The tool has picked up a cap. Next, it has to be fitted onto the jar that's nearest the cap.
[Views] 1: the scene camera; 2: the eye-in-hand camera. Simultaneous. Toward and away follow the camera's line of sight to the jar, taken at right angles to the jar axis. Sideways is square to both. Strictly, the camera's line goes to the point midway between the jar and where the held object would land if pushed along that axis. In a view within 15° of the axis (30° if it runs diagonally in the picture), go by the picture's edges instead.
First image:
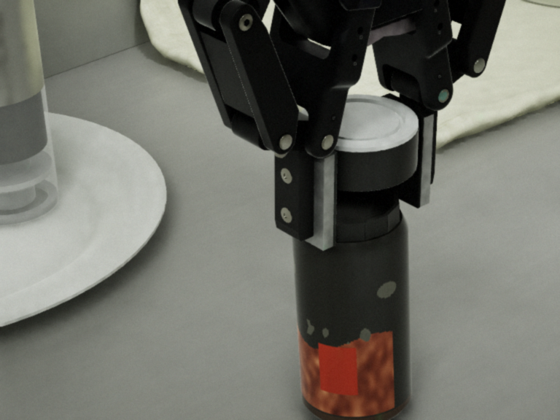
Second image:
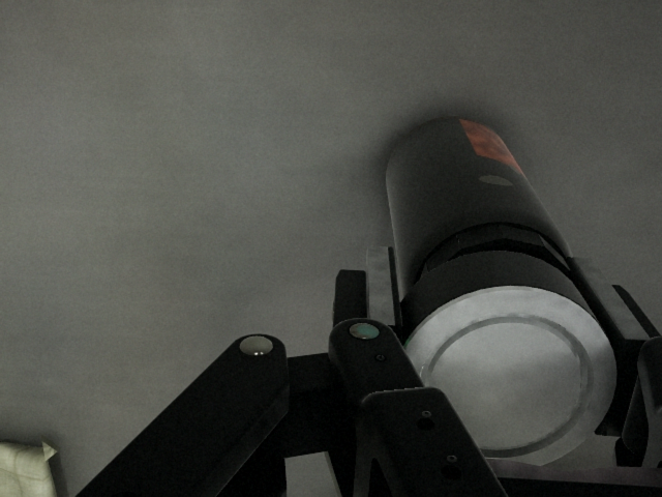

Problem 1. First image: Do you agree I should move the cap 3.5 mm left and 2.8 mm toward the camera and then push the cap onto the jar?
Not yet. Tilt the cap's back end 3° left, pivoting on its leading end. Then make that move, and slide it straight on.
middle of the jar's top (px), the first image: (348, 200)
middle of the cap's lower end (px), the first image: (357, 163)
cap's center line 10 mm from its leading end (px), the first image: (357, 137)
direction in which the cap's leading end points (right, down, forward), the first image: [0.01, 0.87, 0.49]
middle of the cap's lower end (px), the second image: (488, 340)
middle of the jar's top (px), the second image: (497, 309)
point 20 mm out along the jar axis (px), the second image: (517, 363)
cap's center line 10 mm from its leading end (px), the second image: (497, 367)
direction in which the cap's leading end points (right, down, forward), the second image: [0.03, -0.41, 0.91]
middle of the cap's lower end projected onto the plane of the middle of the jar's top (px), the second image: (477, 307)
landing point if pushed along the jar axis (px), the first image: (358, 196)
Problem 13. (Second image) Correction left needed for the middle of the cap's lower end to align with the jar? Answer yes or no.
no
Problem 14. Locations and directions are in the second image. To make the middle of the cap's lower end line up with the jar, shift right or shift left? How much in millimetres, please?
4.0 mm right
